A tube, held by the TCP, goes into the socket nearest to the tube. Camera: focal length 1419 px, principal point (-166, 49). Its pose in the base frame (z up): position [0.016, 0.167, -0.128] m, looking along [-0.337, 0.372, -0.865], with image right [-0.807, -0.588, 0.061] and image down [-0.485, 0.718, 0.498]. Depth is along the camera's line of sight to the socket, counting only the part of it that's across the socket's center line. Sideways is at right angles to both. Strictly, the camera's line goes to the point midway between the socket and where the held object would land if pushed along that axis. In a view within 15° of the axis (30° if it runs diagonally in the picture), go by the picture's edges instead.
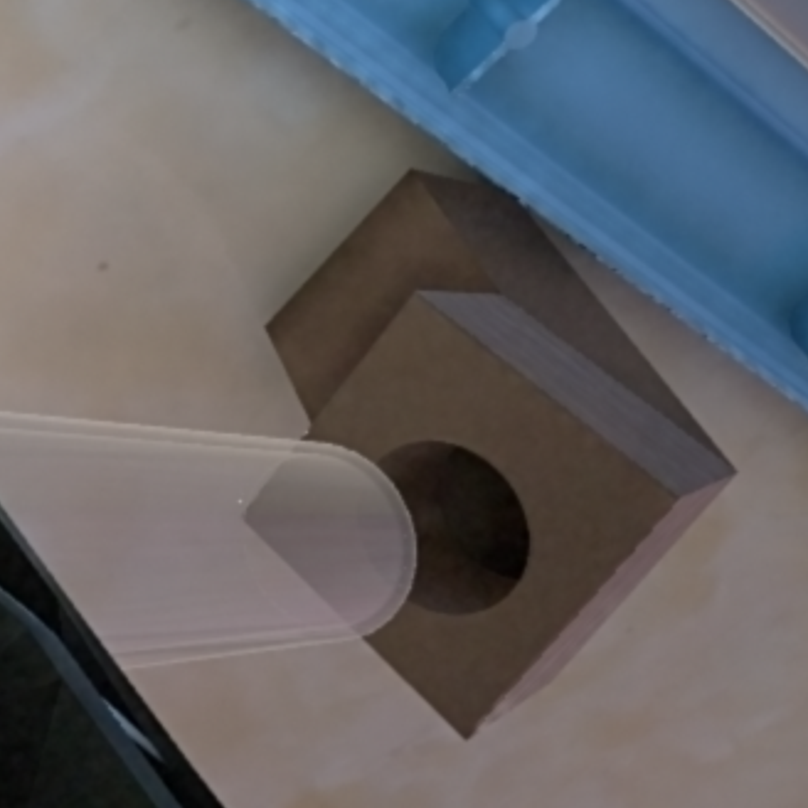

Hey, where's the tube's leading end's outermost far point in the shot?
(239, 564)
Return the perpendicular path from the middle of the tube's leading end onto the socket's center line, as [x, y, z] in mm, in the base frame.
[-0.8, 1.0, 1.3]
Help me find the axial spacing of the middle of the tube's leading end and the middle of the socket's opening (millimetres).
28.0 mm
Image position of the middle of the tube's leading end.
(321, 539)
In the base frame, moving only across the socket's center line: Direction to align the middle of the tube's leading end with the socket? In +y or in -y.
+y
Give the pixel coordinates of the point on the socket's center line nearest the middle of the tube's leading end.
(325, 563)
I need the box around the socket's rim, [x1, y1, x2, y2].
[357, 440, 529, 615]
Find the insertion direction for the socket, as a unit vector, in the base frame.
[-0.85, 0.00, -0.53]
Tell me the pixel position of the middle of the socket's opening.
(440, 526)
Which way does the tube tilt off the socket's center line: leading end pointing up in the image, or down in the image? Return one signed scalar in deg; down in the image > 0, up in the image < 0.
6
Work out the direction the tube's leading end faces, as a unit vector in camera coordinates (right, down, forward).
[0.65, 0.24, 0.72]
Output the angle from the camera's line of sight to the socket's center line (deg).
20°
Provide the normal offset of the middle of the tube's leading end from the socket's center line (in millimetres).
1.8 mm
